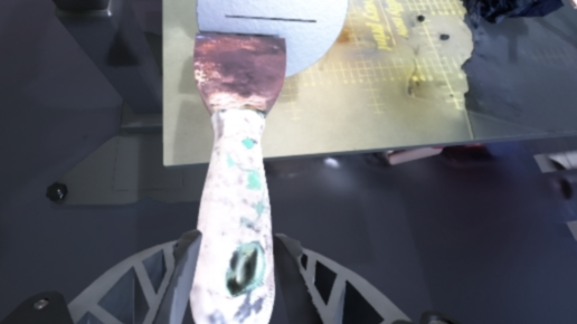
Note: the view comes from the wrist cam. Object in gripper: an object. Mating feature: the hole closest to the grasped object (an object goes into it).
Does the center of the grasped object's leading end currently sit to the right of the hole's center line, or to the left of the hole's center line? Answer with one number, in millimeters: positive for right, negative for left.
-28

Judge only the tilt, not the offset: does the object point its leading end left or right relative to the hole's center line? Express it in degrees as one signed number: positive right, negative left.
1

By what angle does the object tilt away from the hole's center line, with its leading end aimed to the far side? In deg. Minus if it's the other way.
0

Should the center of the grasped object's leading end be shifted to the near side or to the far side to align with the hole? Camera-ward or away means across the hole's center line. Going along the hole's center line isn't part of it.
Near side

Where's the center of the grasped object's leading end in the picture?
(240, 35)

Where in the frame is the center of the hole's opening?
(271, 18)

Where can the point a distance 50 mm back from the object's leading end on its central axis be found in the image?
(240, 67)

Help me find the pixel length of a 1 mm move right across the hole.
1.1

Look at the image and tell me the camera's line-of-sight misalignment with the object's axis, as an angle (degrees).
28 degrees

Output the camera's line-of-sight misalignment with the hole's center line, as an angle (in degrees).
25 degrees

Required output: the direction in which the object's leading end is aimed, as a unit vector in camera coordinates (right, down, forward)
[0.02, -0.74, 0.67]

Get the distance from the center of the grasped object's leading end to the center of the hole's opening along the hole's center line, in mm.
7 mm

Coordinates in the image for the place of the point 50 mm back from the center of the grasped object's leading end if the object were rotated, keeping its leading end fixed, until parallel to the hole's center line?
(240, 67)

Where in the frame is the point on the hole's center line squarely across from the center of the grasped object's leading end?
(271, 22)

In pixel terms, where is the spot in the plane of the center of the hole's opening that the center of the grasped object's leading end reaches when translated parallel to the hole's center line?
(240, 31)
